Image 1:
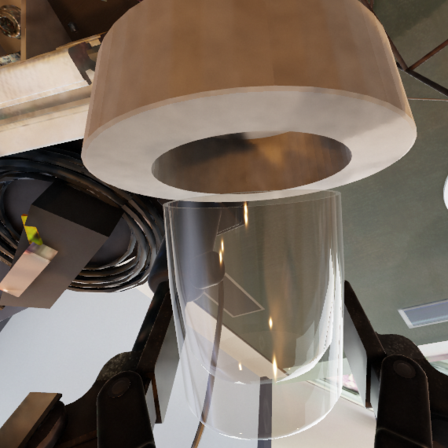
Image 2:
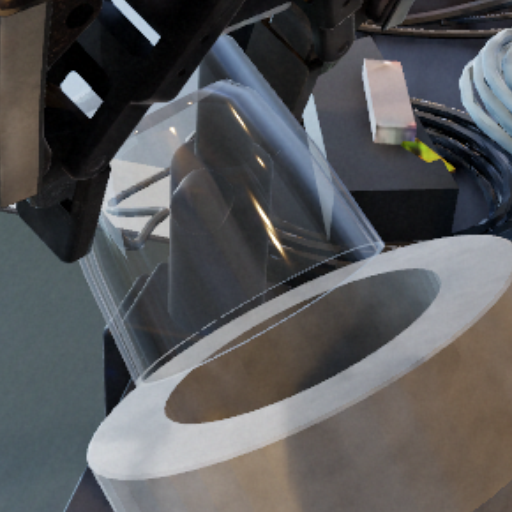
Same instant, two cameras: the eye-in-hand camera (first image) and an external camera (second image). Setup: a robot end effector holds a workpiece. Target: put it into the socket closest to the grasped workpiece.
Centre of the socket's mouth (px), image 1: (252, 172)
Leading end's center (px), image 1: (252, 201)
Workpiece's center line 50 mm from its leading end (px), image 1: (260, 326)
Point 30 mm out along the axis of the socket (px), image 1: (258, 247)
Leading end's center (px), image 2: (261, 311)
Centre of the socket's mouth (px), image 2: (302, 340)
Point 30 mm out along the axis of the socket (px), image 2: (253, 240)
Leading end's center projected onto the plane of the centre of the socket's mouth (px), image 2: (276, 340)
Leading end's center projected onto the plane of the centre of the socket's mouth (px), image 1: (251, 180)
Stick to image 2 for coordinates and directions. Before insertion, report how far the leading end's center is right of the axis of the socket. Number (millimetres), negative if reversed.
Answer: -6.5
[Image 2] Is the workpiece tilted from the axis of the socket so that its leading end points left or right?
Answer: Right
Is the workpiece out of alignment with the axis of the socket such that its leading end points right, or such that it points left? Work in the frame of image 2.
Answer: Right
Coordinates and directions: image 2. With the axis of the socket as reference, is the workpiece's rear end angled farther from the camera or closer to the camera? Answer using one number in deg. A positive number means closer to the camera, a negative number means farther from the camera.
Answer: -6
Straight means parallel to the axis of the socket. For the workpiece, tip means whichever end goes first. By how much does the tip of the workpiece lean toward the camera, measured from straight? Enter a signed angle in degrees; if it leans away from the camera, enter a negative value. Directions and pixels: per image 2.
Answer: 6°
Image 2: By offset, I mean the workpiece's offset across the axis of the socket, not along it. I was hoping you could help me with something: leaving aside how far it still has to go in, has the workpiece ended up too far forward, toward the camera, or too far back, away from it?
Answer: back
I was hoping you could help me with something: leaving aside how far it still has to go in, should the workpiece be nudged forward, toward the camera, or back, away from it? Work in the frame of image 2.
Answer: forward
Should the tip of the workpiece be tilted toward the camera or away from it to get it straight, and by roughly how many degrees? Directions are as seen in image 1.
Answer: Away from the camera, 7°
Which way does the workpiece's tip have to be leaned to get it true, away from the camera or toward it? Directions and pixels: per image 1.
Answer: Away
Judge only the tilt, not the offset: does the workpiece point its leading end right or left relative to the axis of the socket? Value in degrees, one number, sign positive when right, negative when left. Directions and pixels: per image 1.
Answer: 0
